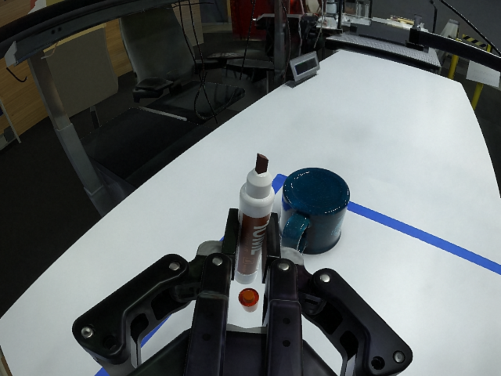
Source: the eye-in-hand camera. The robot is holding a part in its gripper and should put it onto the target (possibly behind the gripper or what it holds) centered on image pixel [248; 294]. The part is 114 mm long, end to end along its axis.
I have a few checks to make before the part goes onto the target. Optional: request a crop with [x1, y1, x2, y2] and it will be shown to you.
[210, 220, 310, 320]
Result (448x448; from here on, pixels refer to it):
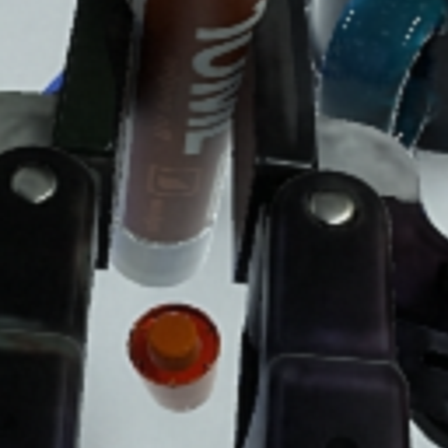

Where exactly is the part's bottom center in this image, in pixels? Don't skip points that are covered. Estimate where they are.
[157, 242]

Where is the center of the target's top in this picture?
[171, 333]

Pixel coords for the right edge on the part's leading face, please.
[208, 236]

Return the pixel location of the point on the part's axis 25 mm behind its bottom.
[168, 171]

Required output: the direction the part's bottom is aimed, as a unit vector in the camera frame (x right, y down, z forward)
[-0.09, 0.71, 0.70]

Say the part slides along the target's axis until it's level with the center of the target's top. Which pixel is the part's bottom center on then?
[172, 324]

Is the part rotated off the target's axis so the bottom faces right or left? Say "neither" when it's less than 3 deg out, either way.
Left

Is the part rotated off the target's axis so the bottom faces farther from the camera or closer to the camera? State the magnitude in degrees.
3 deg farther
